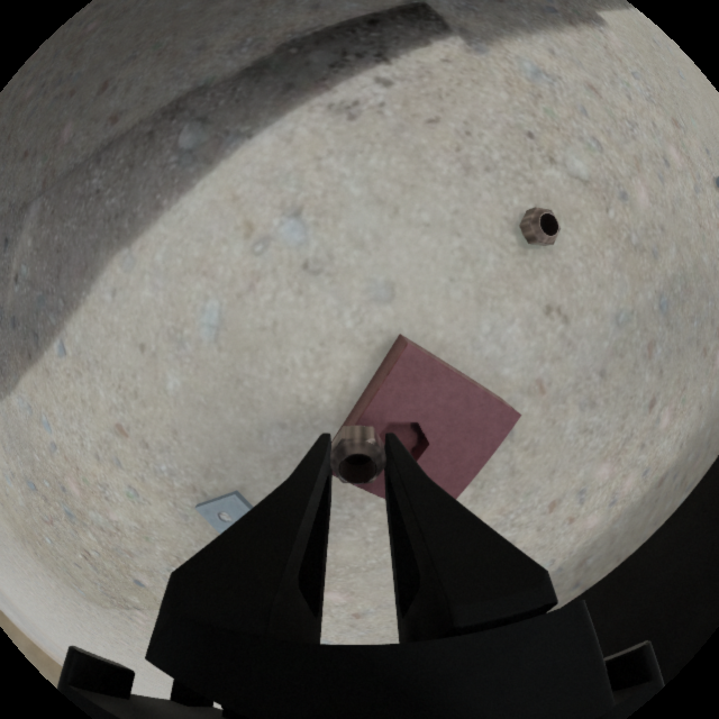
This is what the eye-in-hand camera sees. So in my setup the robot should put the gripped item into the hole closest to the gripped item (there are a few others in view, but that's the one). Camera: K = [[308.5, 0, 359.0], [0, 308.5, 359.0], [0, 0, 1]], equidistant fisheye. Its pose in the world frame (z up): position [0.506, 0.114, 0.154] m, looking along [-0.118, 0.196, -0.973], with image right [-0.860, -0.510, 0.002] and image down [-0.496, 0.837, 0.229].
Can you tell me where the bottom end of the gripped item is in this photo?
(357, 446)
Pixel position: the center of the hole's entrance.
(401, 444)
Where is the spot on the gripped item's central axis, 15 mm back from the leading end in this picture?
(357, 468)
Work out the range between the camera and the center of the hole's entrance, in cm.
14.8 cm
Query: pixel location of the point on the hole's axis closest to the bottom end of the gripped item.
(409, 472)
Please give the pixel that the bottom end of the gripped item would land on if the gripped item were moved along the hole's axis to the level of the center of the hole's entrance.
(357, 420)
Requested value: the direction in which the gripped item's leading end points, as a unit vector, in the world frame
[0.02, -0.01, -1.00]
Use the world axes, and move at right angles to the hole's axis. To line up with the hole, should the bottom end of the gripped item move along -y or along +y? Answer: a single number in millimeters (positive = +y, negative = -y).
0
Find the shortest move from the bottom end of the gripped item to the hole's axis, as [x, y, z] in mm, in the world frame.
[-24.3, 0.3, 0.0]
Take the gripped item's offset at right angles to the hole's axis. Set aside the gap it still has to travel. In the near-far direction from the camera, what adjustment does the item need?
Move it farther from the camera.
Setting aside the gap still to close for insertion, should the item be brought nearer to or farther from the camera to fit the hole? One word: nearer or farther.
farther
